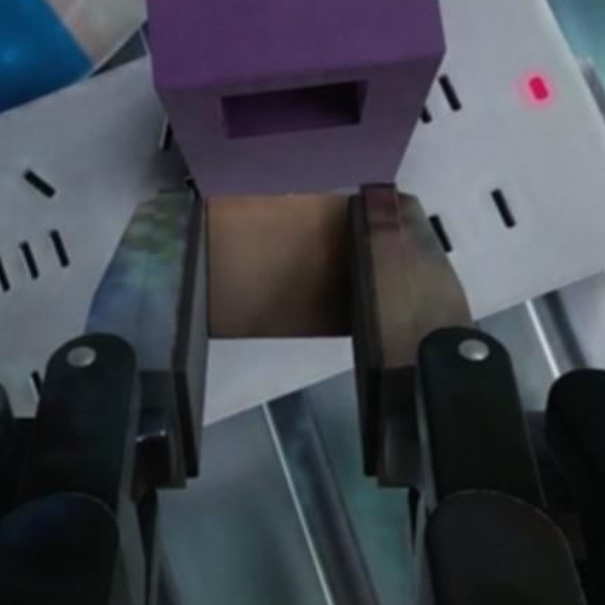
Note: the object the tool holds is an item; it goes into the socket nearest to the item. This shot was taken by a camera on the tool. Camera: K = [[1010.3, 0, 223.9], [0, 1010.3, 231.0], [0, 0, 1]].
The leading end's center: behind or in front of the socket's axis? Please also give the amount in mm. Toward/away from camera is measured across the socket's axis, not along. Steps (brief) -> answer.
Leading end at (277, 202), socket at (292, 111)
Gap along the axis ≈ 12.4 mm
Pushed straight in, it lands at (268, 121)
Its miss has a component of 6.6 px away from the viewer
Scale that way ≈ 2.02 px/mm
Offset = 6.6 / 2.02 = 3.3 mm
Answer: 3.3 mm behind
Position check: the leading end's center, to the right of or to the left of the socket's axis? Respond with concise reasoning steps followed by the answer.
Leading end at (277, 202), socket at (292, 111)
Gap along the axis ≈ 12.4 mm
Pushed straight in, it lands at (268, 121)
Its miss has a component of 25.1 px to the left
Scale that way ≈ 6.84 px/mm
Offset = 25.1 / 6.84 = 3.7 mm
Answer: left
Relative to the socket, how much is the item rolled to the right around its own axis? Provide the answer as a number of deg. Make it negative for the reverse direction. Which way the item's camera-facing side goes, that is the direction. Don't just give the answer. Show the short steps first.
Across its leading end, its midline runs from (210, 204) to (344, 201)
Matched to the socket, that would run from (210, 204) to (344, 201)
So it's rolled about 0°
Answer: 0
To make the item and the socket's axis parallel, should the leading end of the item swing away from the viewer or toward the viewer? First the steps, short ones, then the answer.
If it were straight, the item would be seen about 78° from end-on
It's seen about 83° from end-on
Its back end leans 83 - 78 = 5° away from the viewer, so its leading end points toward the viewer
Answer: away
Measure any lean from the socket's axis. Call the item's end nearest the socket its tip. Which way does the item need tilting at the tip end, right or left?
Left
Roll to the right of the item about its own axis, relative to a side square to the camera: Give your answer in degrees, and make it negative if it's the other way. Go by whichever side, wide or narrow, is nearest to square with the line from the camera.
-1
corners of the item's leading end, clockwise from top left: (205, 196), (348, 192), (341, 208), (215, 211)
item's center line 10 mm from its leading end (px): (278, 271)
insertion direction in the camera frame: [-0.10, -0.98, 0.19]
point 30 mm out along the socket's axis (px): (316, 317)
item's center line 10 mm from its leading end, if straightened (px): (285, 270)
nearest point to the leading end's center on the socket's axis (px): (302, 195)
